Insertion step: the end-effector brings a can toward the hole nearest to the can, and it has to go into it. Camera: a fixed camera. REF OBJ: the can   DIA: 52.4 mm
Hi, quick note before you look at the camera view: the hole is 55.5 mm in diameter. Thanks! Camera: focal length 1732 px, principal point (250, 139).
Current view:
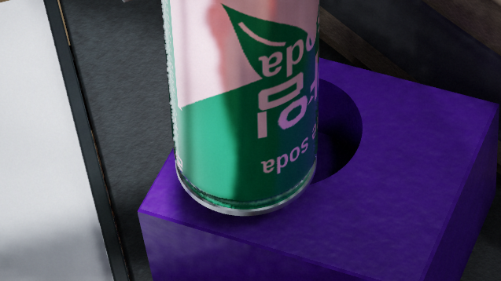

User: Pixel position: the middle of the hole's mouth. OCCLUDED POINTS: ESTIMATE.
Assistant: (289, 129)

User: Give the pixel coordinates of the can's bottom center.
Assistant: (246, 161)

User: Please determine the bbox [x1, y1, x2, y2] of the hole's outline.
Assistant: [217, 74, 362, 187]

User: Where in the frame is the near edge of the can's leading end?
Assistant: (252, 216)

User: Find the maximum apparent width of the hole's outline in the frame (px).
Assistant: 146 px

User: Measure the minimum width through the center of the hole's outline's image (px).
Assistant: 112 px

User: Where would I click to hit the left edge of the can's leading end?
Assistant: (175, 167)

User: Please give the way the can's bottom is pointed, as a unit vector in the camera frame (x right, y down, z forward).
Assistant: [0.02, 0.66, 0.75]

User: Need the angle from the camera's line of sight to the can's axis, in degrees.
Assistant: 40°

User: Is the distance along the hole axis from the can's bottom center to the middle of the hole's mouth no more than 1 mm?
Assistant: no

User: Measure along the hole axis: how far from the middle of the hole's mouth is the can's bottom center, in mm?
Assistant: 10.9 mm

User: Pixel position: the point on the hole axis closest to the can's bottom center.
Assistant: (287, 111)

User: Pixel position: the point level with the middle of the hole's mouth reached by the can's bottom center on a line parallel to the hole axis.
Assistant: (248, 179)

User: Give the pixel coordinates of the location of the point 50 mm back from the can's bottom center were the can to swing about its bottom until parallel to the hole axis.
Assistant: (233, 72)

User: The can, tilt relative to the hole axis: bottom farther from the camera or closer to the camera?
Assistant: closer

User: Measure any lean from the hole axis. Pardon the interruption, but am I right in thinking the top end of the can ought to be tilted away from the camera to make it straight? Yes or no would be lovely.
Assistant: No

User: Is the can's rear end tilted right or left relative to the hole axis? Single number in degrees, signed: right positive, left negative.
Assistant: 4

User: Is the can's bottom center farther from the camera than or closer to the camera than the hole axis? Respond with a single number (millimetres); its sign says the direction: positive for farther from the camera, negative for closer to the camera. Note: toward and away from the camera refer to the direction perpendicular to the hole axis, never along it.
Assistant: -21.6

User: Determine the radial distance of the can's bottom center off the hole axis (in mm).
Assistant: 27.9 mm
